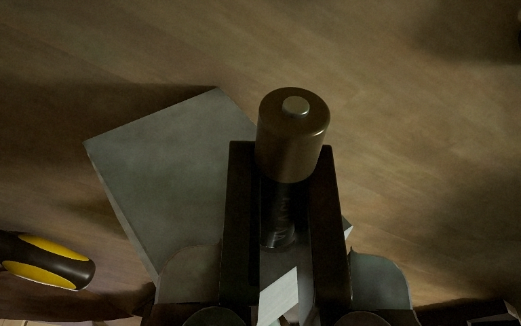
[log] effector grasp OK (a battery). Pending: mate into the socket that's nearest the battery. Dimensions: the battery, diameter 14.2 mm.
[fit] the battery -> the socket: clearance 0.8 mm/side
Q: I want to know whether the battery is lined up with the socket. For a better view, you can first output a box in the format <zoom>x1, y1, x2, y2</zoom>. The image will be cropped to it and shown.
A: <zoom>170, 110, 350, 290</zoom>
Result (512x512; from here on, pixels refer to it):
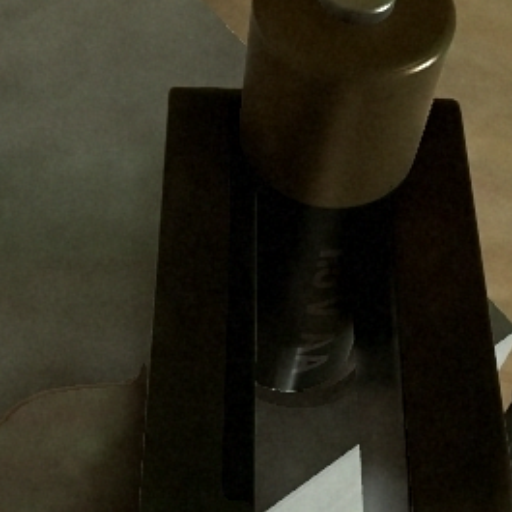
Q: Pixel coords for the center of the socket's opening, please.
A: (295, 323)
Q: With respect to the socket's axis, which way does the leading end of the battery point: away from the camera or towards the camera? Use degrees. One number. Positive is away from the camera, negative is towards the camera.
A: 1
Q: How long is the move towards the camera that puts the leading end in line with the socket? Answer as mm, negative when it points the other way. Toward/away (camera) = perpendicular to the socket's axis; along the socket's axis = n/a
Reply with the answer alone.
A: -2
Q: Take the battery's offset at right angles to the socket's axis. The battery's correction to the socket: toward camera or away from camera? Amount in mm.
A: Away from camera, 2 mm.
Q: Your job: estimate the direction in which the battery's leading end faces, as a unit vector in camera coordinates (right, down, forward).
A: [-0.08, 0.61, 0.79]
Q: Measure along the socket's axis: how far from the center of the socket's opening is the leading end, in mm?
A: 1 mm
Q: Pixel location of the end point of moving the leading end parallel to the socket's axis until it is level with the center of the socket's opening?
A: (284, 337)
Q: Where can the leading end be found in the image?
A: (284, 333)
